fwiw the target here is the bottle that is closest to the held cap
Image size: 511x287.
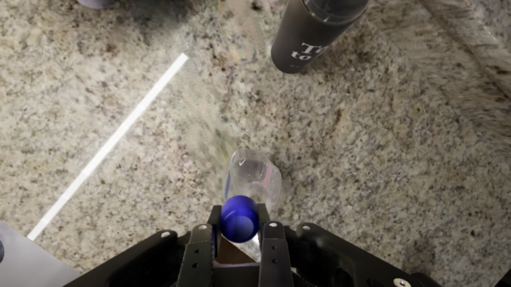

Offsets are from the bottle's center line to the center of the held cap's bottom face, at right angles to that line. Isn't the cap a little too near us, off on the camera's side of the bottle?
Yes

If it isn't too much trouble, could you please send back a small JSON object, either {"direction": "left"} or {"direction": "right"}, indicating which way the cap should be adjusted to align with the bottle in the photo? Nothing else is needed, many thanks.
{"direction": "right"}

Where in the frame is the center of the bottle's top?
[257, 205]

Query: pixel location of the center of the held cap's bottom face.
[239, 212]

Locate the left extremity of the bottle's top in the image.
[243, 207]

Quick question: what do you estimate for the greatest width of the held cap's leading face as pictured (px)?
37 px

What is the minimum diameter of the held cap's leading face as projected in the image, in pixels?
34 px

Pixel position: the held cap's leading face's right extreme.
[258, 210]

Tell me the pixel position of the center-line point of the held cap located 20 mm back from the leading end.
[239, 227]

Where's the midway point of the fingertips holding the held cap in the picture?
[240, 215]

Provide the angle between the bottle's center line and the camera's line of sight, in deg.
24 deg

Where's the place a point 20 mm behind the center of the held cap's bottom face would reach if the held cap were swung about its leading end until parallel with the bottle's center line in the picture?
[239, 225]

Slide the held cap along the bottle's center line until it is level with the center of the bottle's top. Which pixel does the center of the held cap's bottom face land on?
[240, 205]
